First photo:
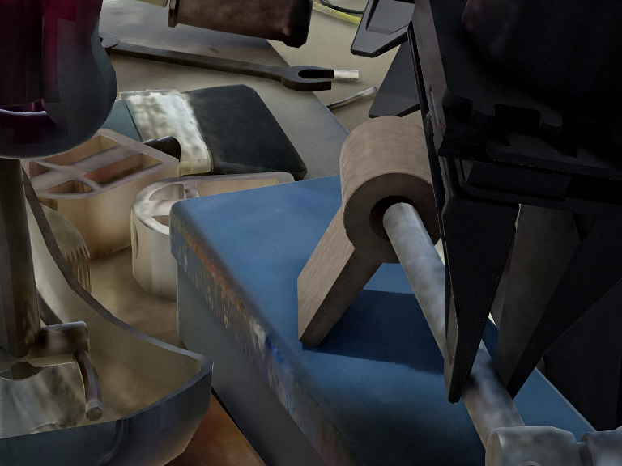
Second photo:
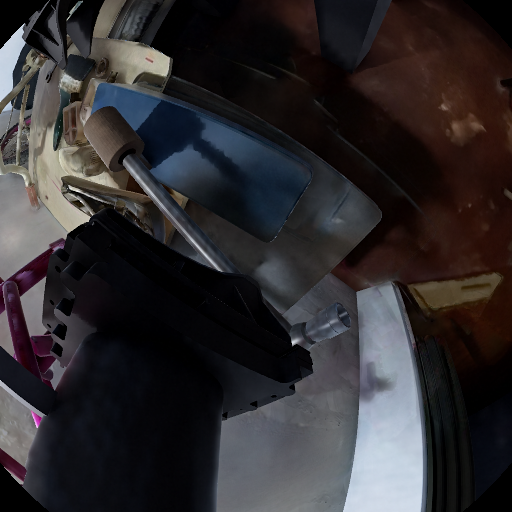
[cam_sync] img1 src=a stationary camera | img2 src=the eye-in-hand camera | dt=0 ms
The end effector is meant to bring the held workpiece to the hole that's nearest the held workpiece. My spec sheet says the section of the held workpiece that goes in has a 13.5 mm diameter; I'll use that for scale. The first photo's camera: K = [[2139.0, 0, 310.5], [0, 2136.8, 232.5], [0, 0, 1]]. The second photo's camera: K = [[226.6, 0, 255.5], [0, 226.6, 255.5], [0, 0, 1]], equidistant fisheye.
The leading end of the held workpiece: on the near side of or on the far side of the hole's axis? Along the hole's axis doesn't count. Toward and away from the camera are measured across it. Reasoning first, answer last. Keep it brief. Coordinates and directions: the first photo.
The first photo: leading end at (400, 219), hole at (394, 218)
The second photo: leading end at (128, 159), hole at (127, 156)
Let g be the gap along the axis, d the offset away from the first photo's camera, and s the offset to the right in the first photo
s ≈ 2.0 mm
In the first photo it looks 0.4 mm out along the axis: 0.44 g + 0.9 d = 0.4
In the second photo it looks 2.8 mm out along the axis: 0.88 g + 0.32 d - 0.36 s = 2.8
Solving: g = 4.7 mm, d = -1.8 mm
Final answer: Near side
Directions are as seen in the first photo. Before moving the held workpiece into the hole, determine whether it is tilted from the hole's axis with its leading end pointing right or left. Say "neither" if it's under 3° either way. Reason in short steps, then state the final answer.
Leading end at (400, 219)
50 mm back along its center line: (424, 268)
If it were straight, that would be at (407, 282)
The difference has a component of 17.8 px right
At about 2.87 px/mm, that's 17.8 / 2.87 = 6.2 mm
Its tail end leans asin(6.2 / 50) = 7° that way, so its leading end points left
Final answer: Left
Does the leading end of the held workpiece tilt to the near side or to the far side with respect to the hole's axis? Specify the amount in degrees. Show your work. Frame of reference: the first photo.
If it were straight, the held workpiece would be seen about 26° from end-on
It's seen about 22° from end-on
Its tail end leans 26 - 22 = 4° to the near side, so its leading end points to the far side
Final answer: Far side, 4°
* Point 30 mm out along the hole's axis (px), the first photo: (399, 255)
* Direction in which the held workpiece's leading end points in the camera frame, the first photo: [-0.13, -0.35, 0.93]
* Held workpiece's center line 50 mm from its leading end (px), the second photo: (161, 197)
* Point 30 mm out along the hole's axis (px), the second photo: (145, 179)
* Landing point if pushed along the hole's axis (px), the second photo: (126, 155)
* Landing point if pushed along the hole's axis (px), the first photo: (399, 213)
